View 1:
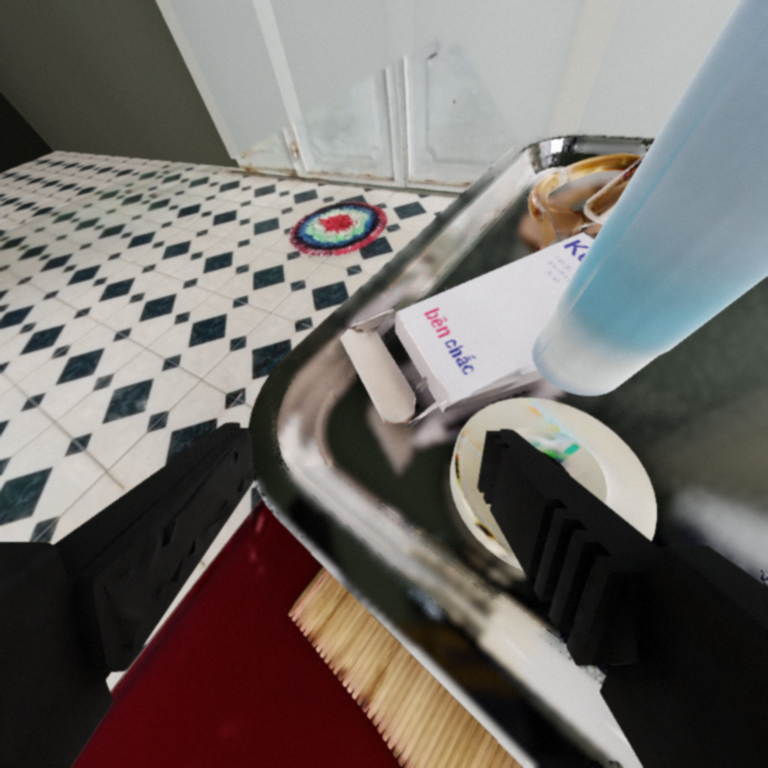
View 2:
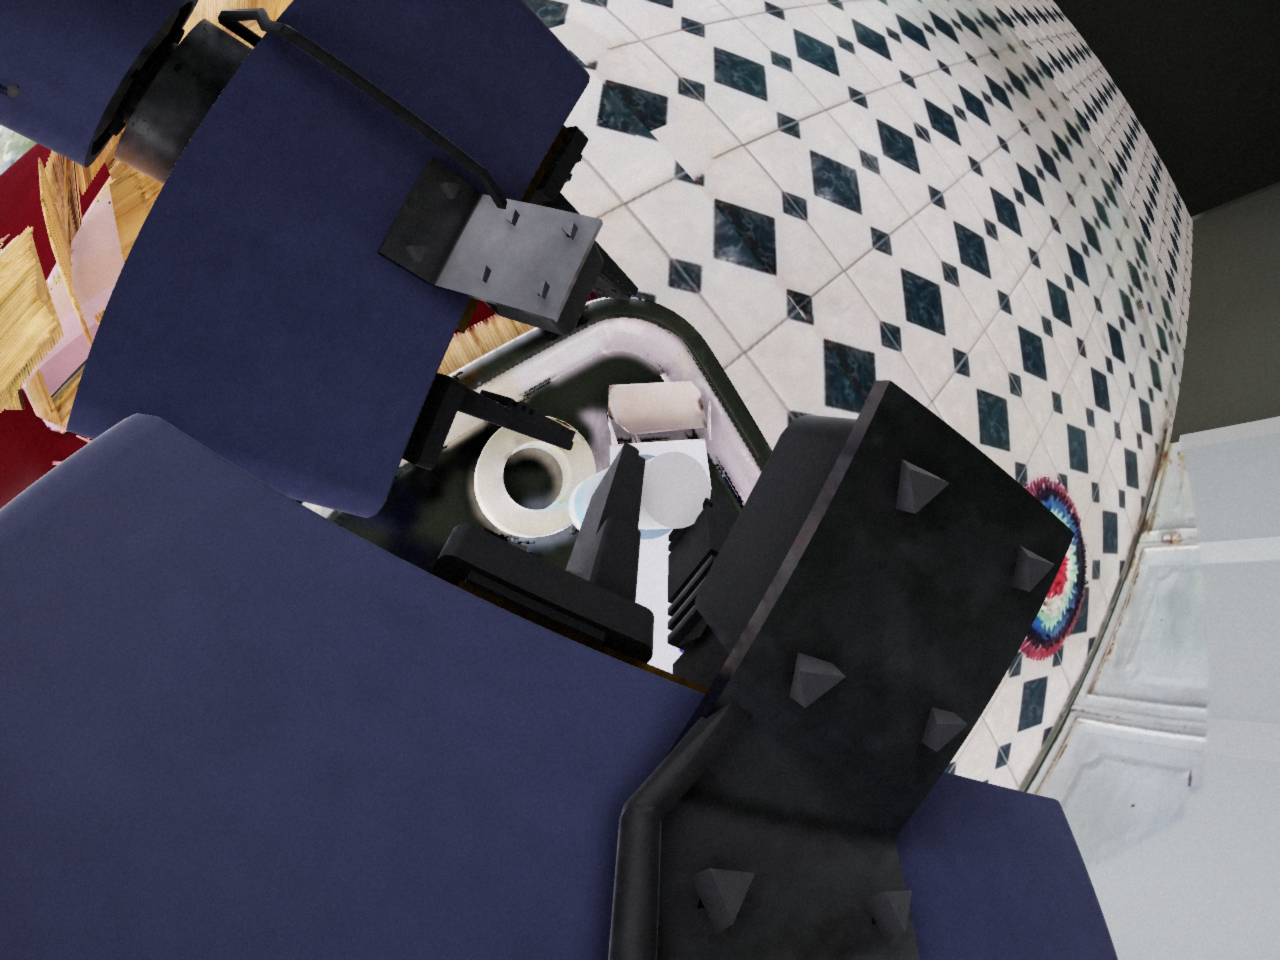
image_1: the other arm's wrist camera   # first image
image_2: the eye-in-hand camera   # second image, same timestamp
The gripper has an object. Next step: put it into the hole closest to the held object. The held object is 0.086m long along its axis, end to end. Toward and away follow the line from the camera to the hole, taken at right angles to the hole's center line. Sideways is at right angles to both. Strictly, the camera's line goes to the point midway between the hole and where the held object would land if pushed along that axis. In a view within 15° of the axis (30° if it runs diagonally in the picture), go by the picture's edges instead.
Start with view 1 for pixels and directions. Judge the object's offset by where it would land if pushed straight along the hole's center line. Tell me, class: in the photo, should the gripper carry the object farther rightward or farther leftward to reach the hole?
It should carry it farther rightward.

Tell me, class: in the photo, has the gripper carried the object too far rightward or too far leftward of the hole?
It has carried it too far leftward.

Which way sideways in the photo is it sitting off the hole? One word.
left

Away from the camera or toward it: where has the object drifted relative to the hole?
Away from it

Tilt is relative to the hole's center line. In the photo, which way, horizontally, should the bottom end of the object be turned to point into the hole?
Right

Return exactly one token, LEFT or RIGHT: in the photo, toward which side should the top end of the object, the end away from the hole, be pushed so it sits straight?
LEFT
